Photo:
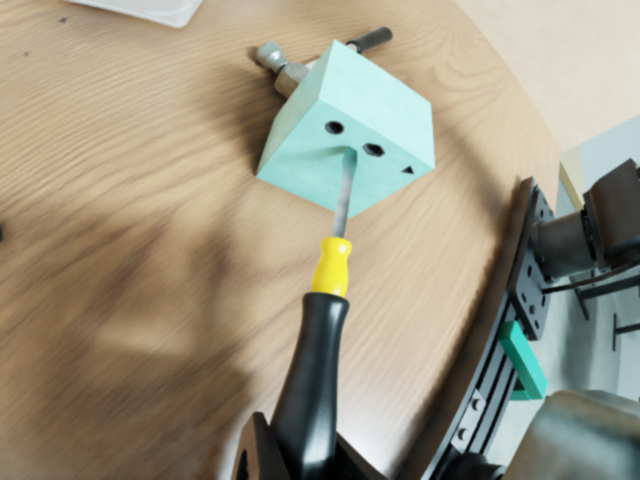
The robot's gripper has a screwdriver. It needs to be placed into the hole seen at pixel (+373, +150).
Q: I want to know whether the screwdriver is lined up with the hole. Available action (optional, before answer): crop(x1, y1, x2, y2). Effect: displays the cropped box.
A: crop(290, 110, 400, 220)
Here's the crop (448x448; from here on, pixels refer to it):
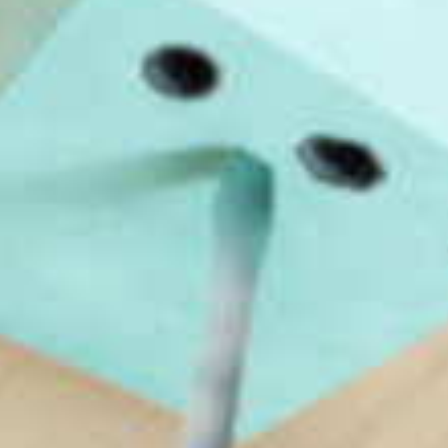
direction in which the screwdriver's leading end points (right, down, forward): [0.18, -0.92, 0.35]
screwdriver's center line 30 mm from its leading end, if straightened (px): (220, 382)
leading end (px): (253, 157)
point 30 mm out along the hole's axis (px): (319, 388)

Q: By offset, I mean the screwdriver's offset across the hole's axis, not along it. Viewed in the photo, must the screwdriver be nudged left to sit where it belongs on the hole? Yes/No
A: No

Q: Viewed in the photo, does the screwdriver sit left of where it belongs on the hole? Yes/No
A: Yes
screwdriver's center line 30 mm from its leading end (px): (213, 392)

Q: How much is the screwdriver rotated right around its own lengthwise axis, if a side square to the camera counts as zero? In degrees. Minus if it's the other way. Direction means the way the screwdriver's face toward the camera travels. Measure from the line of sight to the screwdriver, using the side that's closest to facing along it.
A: 34

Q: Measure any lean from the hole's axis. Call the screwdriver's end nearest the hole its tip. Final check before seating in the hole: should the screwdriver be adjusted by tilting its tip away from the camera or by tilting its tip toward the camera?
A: It should be adjusted by tilting its tip 4° away from the camera.

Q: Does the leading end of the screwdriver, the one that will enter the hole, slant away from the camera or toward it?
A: toward
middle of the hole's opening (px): (341, 163)
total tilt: 4°
